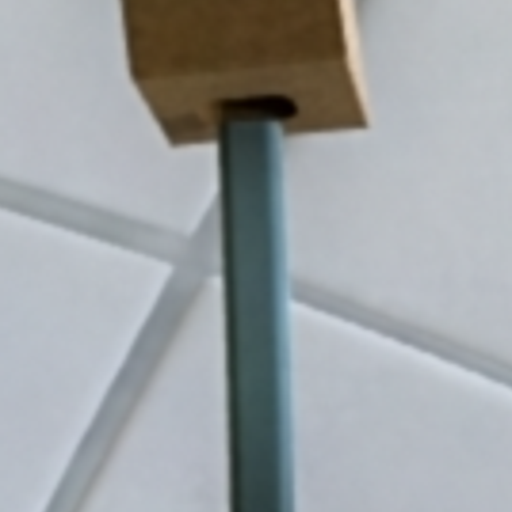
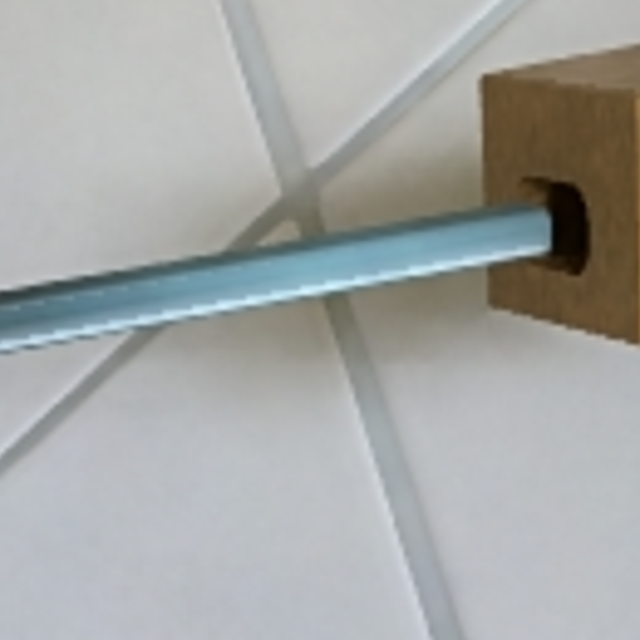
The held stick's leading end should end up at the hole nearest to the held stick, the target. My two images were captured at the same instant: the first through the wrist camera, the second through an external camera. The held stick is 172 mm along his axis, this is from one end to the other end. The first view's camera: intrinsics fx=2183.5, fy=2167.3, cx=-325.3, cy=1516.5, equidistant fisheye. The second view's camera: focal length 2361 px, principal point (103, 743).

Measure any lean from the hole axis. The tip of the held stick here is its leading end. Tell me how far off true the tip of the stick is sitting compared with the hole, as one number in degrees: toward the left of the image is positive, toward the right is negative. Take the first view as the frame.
-4°
